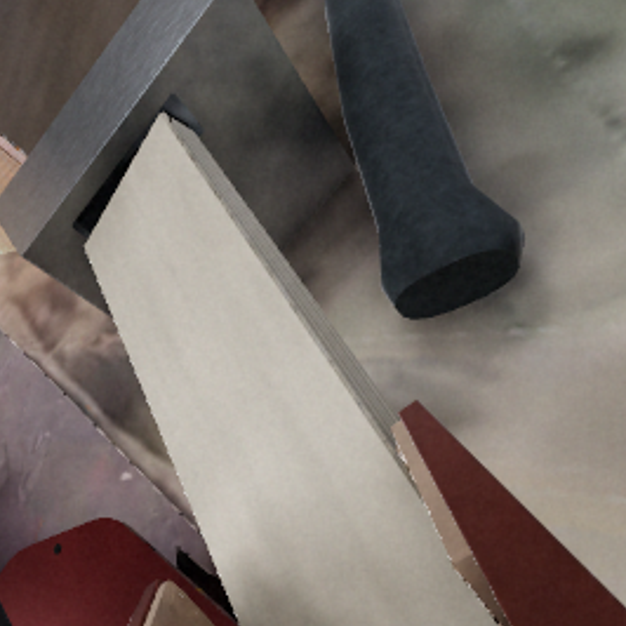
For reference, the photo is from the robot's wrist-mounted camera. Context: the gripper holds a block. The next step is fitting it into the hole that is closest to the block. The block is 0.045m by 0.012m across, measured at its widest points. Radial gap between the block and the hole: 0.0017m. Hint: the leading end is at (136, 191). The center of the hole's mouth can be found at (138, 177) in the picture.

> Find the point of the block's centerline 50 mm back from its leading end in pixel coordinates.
(195, 301)

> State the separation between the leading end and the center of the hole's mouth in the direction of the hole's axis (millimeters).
9.5 mm

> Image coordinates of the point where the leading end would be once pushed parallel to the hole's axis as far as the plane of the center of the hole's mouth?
(124, 181)

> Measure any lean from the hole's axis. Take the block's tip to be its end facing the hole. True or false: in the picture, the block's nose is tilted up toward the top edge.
True

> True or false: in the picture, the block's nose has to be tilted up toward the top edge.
False

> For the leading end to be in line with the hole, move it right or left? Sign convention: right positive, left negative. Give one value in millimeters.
4.6

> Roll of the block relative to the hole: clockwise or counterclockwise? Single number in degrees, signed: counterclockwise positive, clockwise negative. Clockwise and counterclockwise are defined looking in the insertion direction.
15.2

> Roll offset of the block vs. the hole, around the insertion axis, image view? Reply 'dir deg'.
ccw 15.2

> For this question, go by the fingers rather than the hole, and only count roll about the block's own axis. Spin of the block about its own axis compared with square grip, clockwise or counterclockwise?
Counterclockwise

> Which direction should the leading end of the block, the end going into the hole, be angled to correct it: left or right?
left
